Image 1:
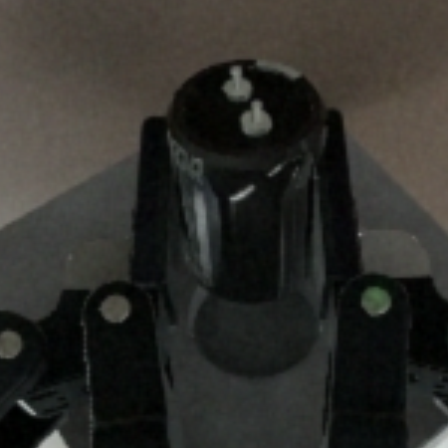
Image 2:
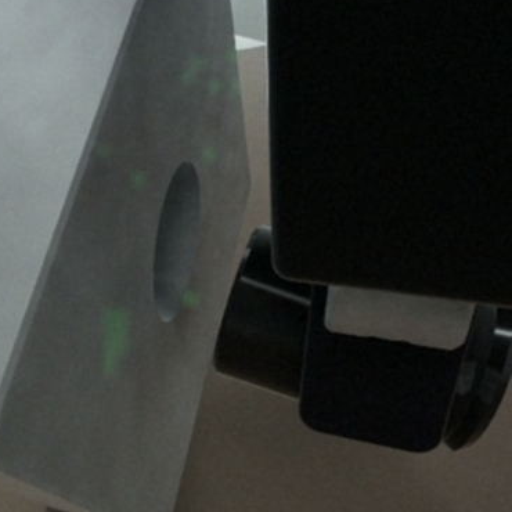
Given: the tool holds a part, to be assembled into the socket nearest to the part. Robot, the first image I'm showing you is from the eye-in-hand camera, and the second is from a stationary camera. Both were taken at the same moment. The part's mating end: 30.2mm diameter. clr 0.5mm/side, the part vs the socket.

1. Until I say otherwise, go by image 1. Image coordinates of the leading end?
(251, 251)
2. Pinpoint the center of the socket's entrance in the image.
(254, 315)
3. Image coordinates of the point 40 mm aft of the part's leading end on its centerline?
(247, 120)
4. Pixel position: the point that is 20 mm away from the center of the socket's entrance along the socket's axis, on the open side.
(253, 277)
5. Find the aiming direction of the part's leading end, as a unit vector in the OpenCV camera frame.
[0.00, 0.72, 0.70]
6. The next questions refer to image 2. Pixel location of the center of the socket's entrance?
(179, 242)
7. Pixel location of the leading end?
(234, 298)
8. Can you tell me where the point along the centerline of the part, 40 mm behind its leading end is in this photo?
(458, 364)
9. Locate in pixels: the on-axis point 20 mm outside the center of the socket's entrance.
(286, 255)
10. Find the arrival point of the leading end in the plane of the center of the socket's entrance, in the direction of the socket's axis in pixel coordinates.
(179, 290)
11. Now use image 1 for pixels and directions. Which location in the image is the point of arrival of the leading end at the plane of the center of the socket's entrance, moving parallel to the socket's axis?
(252, 274)
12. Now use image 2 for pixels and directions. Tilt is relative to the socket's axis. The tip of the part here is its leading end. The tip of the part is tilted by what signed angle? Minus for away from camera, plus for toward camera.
+4°
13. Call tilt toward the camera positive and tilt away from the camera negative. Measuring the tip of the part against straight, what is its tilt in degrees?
+4°
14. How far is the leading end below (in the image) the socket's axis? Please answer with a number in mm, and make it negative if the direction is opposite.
9.4
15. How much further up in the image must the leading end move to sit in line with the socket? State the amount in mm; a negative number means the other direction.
9.4
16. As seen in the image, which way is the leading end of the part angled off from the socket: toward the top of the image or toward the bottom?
top
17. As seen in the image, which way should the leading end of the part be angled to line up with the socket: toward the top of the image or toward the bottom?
bottom
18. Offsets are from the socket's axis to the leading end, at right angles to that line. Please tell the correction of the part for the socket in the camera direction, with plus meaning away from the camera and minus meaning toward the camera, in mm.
-5.8 mm
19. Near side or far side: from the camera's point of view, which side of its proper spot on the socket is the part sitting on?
Far side
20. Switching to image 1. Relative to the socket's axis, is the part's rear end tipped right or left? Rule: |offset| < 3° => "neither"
neither
